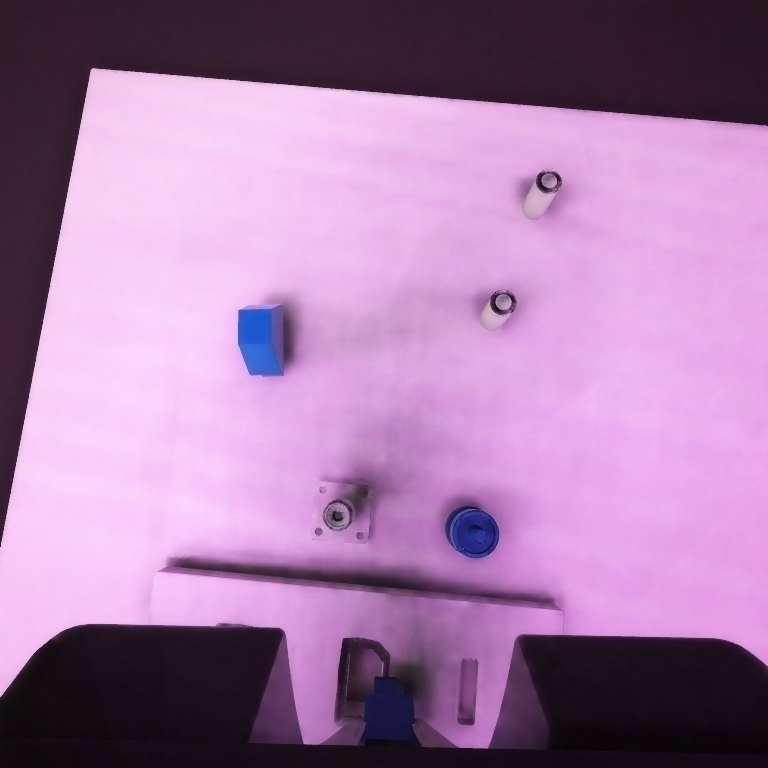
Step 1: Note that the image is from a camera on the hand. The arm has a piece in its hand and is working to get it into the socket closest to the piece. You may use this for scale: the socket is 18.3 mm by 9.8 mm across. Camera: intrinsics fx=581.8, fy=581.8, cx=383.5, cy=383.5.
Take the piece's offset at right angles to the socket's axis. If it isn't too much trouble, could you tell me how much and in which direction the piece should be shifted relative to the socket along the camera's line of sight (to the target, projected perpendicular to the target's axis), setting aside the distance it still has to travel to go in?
4.2 mm toward the camera
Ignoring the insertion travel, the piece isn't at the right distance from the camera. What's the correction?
Bring it closer to the camera.
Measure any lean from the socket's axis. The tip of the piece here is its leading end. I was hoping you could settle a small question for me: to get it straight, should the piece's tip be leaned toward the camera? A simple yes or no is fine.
No
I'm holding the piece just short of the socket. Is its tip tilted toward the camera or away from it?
Toward the camera.
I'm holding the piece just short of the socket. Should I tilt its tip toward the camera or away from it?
Away from the camera.
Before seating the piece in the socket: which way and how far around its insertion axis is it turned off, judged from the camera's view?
counterclockwise 3.8°
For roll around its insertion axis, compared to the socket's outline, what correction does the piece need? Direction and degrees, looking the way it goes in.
Clockwise 3.8°
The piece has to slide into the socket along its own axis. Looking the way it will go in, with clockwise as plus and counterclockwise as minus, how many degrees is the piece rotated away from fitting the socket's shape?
-3.8°
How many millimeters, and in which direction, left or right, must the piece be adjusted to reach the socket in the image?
6.8 mm, left
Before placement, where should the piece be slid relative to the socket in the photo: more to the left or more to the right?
It should be slid more to the left.
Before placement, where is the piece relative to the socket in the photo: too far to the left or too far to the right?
It's too far to the right.
